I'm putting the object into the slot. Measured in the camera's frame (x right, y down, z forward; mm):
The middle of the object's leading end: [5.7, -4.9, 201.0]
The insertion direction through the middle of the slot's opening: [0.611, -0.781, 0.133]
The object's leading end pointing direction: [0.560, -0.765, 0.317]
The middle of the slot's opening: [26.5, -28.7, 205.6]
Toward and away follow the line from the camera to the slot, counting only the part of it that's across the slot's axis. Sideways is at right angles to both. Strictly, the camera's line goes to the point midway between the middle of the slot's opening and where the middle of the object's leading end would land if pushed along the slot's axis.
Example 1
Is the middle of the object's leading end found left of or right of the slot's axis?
left
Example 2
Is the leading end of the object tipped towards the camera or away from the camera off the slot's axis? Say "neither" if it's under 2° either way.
away
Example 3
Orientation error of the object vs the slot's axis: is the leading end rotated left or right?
left
